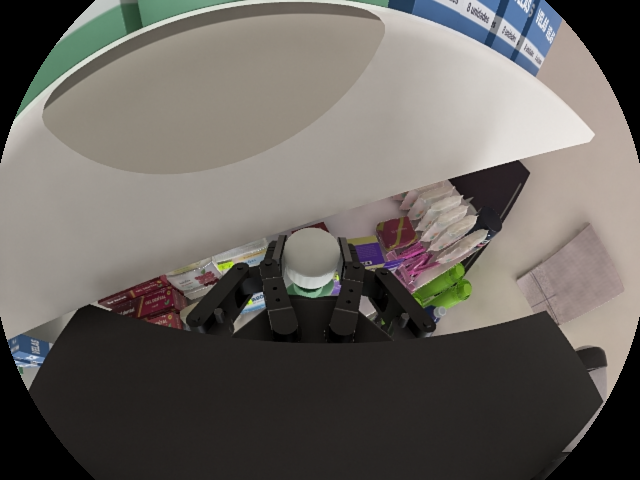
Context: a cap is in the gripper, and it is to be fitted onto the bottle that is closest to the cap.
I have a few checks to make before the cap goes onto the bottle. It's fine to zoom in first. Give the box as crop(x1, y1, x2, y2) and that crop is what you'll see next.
crop(260, 210, 370, 320)
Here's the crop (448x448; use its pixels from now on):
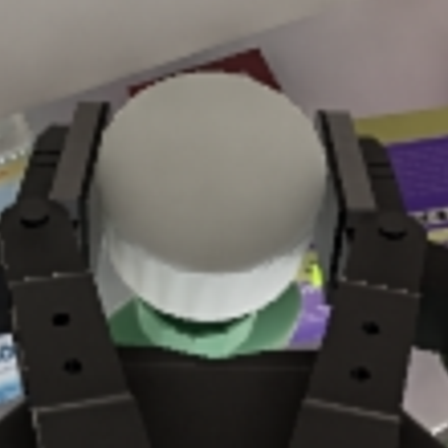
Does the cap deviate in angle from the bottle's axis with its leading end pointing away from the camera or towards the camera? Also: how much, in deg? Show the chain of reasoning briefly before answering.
If it were straight, the cap would be seen about 22° from end-on
It's seen about 18° from end-on
Its top leans 22 - 18 = 4° towards the camera, so its leading end points away from the camera
So: 4° away
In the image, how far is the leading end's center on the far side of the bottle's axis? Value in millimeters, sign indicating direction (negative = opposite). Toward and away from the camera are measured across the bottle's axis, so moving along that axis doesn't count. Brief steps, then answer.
Leading end at [207, 226], bottle at [199, 276]
Gap along the axis ≈ 68.4 mm
Pushed straight on, it lands at [197, 318]
Its miss has a component of 42.0 px towards the camera
Scale that way ≈ 3.35 px/mm
Offset = 42.0 / 3.35 = 12.5 mm
So: -12.5
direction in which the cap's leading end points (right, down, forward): [-0.08, 0.42, 0.90]
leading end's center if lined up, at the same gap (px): [209, 173]
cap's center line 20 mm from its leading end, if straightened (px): [211, 187]
